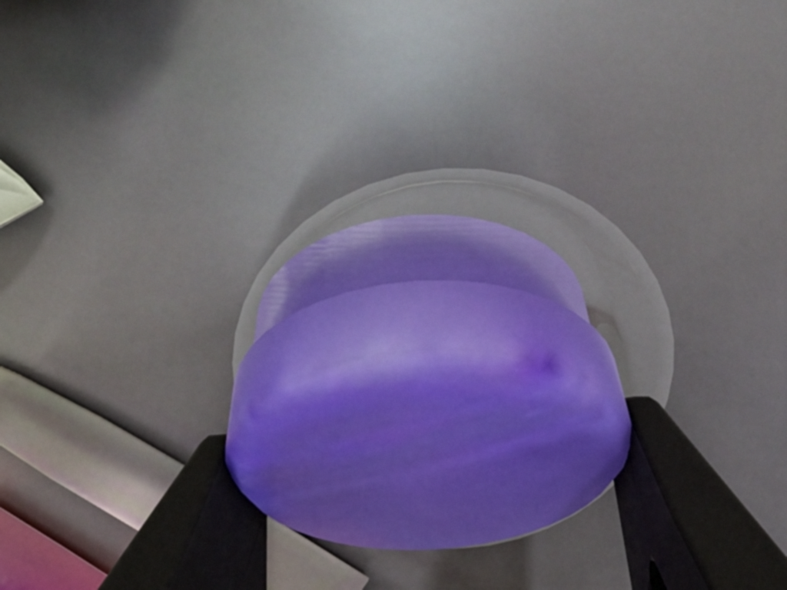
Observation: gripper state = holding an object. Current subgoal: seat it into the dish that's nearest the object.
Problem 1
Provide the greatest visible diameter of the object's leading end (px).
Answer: 326

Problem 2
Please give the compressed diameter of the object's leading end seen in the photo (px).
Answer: 198

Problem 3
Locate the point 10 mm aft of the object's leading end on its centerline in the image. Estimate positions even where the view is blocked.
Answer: [424, 403]

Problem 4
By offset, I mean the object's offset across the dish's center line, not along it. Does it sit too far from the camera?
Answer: No.

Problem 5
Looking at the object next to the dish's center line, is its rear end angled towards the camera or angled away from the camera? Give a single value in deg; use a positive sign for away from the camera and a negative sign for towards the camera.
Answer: 25

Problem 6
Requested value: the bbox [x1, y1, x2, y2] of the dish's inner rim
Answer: [246, 181, 658, 538]

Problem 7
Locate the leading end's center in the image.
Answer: [420, 330]

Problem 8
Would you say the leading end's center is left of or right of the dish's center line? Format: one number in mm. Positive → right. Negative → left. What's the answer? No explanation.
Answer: -3.4

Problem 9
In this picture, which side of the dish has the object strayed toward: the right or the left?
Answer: It has strayed toward the left.

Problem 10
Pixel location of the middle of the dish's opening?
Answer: [451, 381]

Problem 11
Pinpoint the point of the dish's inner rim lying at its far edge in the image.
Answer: [464, 539]

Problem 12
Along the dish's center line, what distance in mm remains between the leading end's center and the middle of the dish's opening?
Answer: 11.3 mm

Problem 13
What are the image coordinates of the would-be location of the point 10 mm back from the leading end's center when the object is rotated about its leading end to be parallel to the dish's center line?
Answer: [422, 374]
